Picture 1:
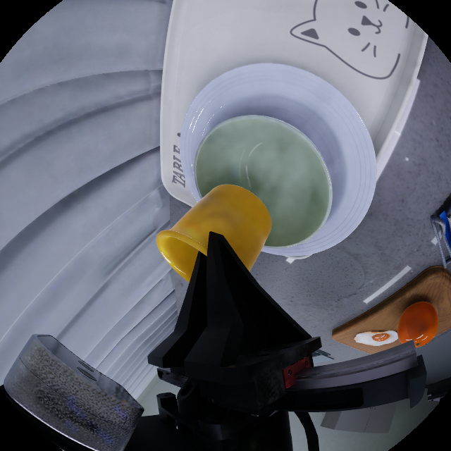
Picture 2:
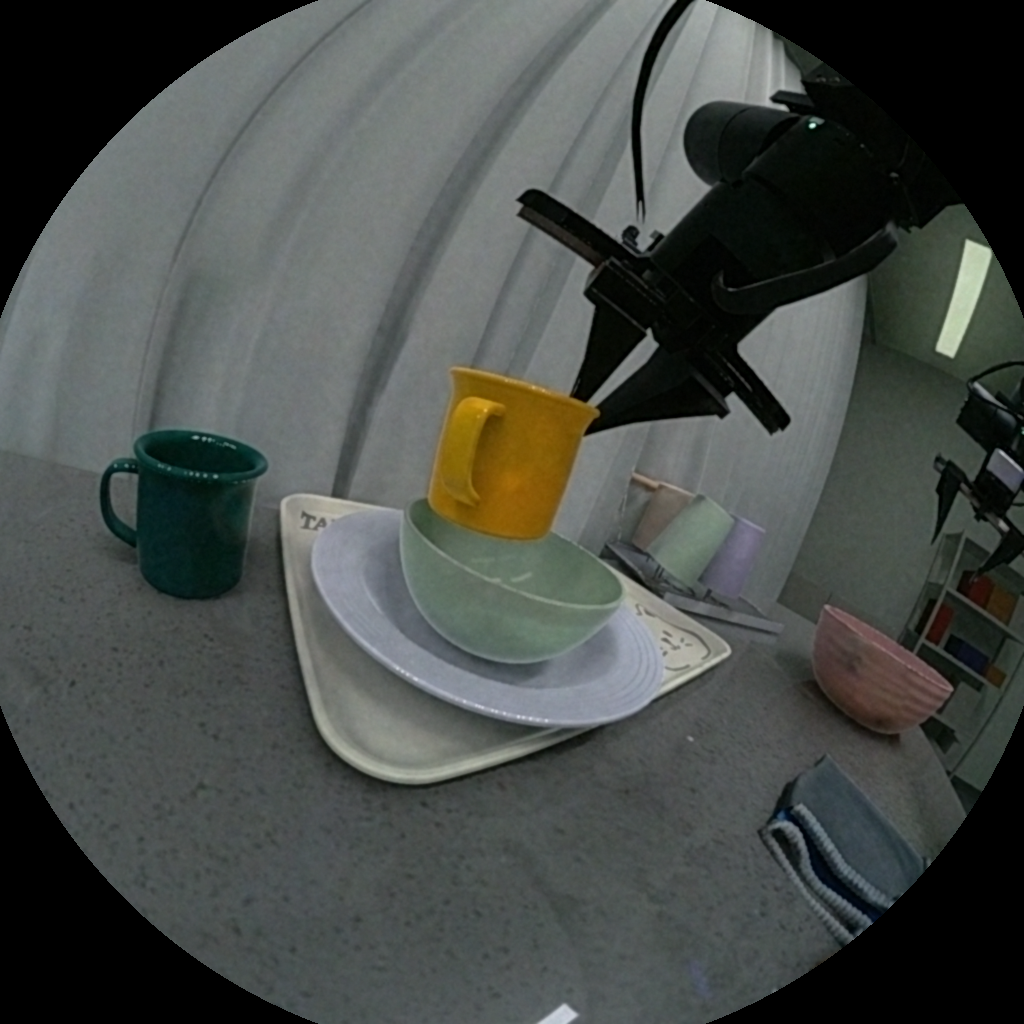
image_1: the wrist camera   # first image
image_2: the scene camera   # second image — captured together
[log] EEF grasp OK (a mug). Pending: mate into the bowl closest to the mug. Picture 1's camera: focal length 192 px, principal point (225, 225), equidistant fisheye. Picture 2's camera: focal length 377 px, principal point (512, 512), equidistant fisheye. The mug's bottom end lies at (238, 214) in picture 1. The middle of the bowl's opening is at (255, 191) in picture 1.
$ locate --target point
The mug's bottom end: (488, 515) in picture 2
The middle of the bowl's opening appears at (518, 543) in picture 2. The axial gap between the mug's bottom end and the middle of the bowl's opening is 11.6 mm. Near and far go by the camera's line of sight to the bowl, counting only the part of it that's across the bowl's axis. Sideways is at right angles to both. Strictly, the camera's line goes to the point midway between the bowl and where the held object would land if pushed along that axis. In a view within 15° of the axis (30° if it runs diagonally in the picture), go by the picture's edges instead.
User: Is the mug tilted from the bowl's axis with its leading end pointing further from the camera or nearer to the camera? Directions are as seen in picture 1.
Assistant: nearer

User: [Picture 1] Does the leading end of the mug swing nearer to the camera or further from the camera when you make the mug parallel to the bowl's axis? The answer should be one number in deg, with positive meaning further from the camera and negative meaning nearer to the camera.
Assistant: 6

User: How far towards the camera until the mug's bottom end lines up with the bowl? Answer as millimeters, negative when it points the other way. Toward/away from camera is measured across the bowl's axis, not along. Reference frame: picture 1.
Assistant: 24.2

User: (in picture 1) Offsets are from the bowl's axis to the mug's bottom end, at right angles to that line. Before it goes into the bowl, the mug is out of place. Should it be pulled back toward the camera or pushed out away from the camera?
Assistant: Pulled back
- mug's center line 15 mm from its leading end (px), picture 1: (231, 224)
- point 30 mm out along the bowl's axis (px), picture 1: (241, 209)
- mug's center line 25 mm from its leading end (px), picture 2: (501, 471)
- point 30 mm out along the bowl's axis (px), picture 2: (538, 495)
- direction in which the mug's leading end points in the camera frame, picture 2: [-0.28, 0.92, 0.27]
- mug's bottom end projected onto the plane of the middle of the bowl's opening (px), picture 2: (481, 534)
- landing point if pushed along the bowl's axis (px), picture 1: (243, 207)

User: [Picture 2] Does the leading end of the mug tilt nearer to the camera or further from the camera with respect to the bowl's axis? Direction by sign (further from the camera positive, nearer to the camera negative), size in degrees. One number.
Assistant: 4

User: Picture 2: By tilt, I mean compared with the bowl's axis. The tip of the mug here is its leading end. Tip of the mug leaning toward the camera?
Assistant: No
